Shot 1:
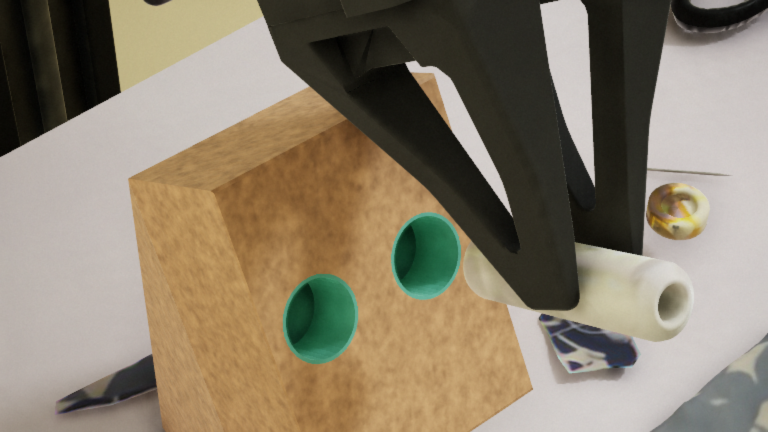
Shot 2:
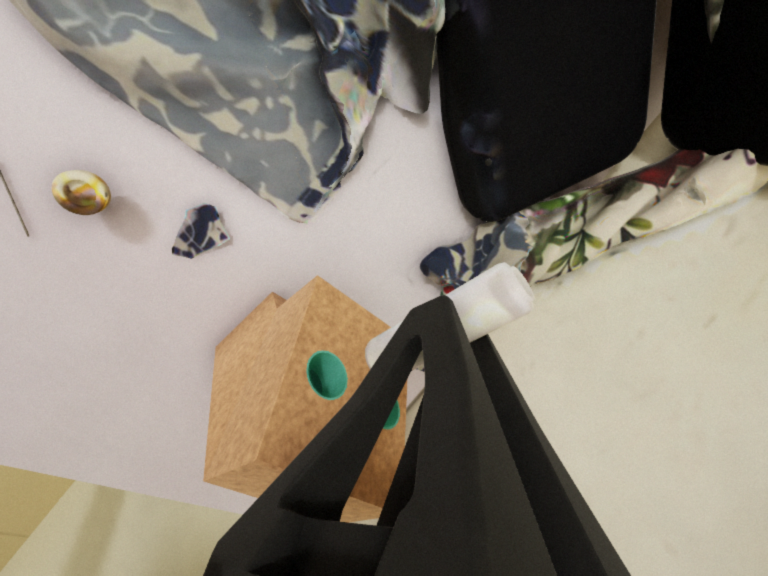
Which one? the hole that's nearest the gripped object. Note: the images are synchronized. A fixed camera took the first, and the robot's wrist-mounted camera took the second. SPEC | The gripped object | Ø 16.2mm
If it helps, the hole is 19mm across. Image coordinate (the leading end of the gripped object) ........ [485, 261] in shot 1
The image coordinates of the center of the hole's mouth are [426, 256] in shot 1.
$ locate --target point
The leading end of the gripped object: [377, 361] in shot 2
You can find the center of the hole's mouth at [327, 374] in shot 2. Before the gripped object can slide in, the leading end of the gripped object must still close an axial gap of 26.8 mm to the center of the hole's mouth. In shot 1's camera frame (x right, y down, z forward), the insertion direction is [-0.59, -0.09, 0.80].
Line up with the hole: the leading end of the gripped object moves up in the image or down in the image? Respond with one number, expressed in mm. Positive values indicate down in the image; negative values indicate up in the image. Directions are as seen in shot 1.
+1.1
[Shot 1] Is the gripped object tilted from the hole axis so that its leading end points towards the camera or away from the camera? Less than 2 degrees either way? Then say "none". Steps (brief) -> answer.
Leading end at [485, 261]
50 mm back along its center line: [643, 297]
If it were straight, that would be at [643, 288]
The difference has a component of 2.2 px away from the camera
At about 3.55 px/mm, that's 2.2 / 3.55 = 0.6 mm
Its tail end leans asin(0.6 / 50) = 1° that way, so its leading end points towards the camera
Answer: none
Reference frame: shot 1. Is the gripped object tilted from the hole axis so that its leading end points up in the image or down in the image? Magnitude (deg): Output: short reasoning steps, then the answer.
Leading end at [485, 261]
50 mm back along its center line: [643, 297]
If it were straight, that would be at [643, 288]
The difference has a component of 9.2 px down in the image
At about 4.98 px/mm, that's 9.2 / 4.98 = 1.8 mm
Its tail end leans asin(1.8 / 50) = 2° that way, so its leading end points up in the image
Answer: up, 2 degrees
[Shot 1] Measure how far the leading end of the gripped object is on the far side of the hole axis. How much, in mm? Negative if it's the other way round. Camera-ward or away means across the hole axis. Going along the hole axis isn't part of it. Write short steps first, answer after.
Shot 1: leading end at [485, 261], hole at [426, 256]
Shot 2: leading end at [377, 361], hole at [327, 374]
Let g be the gap along the axis, d the offset away from shot 1's camera, and s the offset downward in shot 1
s ≈ -1.1 mm
In shot 1 it looks 13.1 mm out along the axis: 0.62 g + 0.79 d = 13.1
In shot 2 it looks 4.5 mm across the axis (down is positive): -0.99 d - 0.14 s = 4.5
Solving: g = 26.7 mm, d = -4.4 mm
Answer: -4.4
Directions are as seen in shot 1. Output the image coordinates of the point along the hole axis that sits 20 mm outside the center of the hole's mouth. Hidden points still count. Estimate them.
[480, 265]
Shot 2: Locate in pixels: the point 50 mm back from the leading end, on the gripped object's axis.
[497, 296]
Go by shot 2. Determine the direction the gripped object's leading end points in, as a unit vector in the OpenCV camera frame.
[-0.71, 0.49, 0.51]
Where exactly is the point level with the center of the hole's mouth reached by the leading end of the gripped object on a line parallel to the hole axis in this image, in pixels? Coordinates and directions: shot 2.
[332, 385]
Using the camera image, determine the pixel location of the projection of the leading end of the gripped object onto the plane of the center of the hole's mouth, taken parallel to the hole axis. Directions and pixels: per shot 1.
[412, 248]
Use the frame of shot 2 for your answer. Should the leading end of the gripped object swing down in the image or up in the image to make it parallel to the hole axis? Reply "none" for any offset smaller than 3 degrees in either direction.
none
